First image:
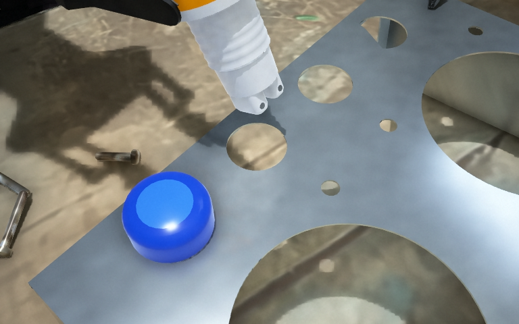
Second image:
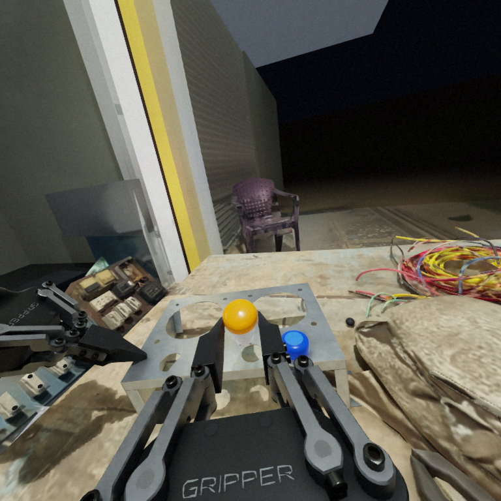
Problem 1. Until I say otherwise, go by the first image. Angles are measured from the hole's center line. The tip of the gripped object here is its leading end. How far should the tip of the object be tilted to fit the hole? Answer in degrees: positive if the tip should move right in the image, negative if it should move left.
-20°
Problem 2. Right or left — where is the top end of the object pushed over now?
It is pushed over to the left.
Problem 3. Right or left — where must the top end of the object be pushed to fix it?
It must be pushed to the right.
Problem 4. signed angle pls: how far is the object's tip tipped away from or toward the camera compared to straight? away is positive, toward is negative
-14°
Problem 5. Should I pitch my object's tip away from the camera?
Yes.
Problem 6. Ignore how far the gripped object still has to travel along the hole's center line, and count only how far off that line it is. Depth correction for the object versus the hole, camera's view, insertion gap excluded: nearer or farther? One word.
nearer
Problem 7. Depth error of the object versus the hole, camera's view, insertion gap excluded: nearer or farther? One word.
farther
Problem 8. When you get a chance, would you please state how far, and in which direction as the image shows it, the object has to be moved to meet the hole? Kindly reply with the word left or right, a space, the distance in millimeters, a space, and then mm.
left 2 mm
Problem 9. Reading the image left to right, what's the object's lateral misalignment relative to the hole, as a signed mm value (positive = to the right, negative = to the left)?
+2 mm
